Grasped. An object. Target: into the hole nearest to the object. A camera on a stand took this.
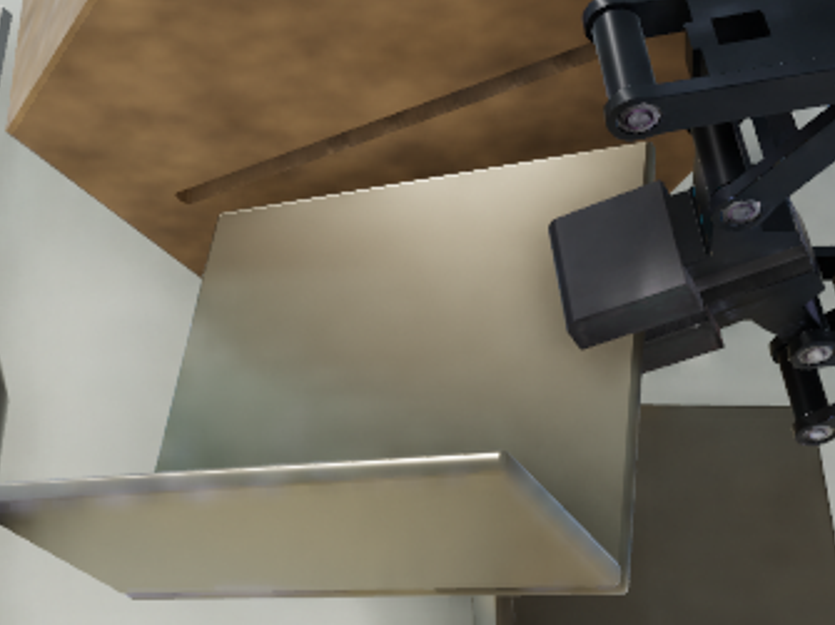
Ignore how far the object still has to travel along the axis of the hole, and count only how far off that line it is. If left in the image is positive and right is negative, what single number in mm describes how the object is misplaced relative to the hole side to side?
-6.6 mm
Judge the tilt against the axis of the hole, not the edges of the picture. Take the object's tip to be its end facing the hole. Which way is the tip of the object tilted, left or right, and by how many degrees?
Right, 11 degrees
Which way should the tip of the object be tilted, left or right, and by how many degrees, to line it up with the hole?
Left, 11 degrees
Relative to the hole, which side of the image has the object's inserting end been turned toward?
Right
